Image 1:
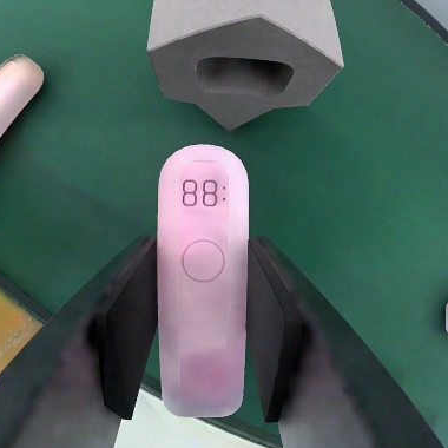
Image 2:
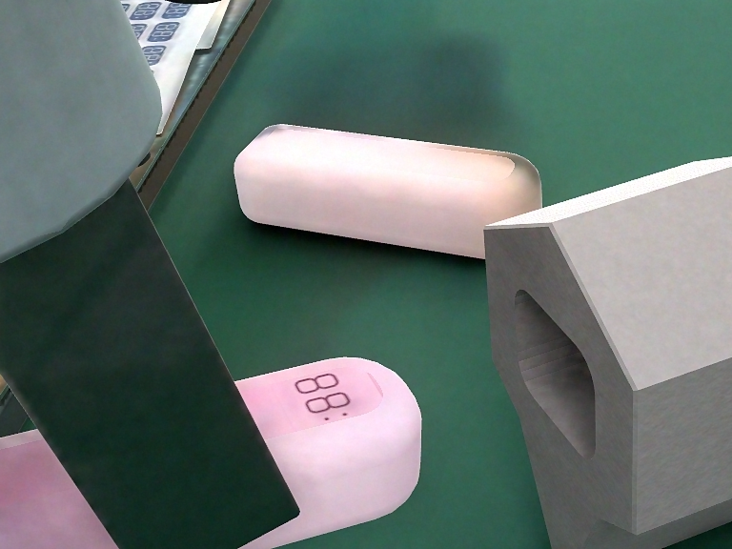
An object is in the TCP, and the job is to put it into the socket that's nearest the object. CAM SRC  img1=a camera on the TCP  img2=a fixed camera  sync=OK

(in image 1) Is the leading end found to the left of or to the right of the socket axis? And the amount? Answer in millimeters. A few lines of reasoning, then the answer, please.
Leading end at (203, 151), socket at (242, 78)
Gap along the axis ≈ 25.1 mm
Pushed straight in, it lands at (205, 91)
Its miss has a component of 37.7 px left
Scale that way ≈ 2.81 px/mm
Offset = 37.7 / 2.81 = 13.4 mm
Final answer: 13.4 mm left

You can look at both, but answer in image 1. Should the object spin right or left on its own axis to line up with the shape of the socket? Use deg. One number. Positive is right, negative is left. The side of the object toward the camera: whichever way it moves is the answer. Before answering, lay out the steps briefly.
Across its leading end, its midline runs from (183, 151) to (224, 152)
Matched to the socket, that would run from (183, 151) to (224, 151)
So it's rolled about 2° right
Final answer: -2

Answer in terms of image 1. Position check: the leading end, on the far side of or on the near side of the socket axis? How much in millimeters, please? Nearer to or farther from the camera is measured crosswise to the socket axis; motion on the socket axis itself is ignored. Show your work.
Image 1: leading end at (203, 151), socket at (242, 78)
Image 2: leading end at (412, 422), socket at (553, 373)
Let g be the gap along the axis, d the offset away from image 1's camera, and s the offset to the right in image 1
s ≈ -13.4 mm
In image 1 it looks 26.6 mm out along the axis: 0.86 g + 0.51 d + 0.04 s = 26.6
In image 2 it looks 0.1 mm across the axis (down is positive): 0.78 d + 0.63 s = 0.1
Solving: g = 25.1 mm, d = 11.0 mm
Final answer: 11.0 mm to the far side

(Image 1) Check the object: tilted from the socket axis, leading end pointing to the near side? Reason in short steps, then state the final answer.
If it were straight, the object would be seen about 75° from end-on
It's seen about 69° from end-on
Its back end leans 75 - 69 = 6° to the near side, so its leading end points to the far side
Final answer: No

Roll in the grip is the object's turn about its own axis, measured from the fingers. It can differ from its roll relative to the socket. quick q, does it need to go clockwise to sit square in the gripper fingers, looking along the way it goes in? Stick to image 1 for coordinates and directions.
no

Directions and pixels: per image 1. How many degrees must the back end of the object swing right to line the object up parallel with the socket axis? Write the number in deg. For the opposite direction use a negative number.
0
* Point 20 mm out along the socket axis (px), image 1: (243, 129)
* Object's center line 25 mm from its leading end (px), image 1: (202, 218)
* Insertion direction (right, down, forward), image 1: [0.01, -0.98, -0.20]
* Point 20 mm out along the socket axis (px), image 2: (458, 405)
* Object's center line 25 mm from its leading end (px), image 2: (294, 452)
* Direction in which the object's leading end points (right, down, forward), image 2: [0.93, -0.21, 0.30]
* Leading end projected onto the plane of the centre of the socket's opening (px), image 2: (525, 383)

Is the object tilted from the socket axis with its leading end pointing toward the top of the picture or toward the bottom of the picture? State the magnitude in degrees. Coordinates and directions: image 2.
4° down

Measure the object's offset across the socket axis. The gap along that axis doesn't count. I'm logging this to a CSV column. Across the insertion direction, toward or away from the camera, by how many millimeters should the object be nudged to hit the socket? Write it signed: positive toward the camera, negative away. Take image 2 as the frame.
17.4
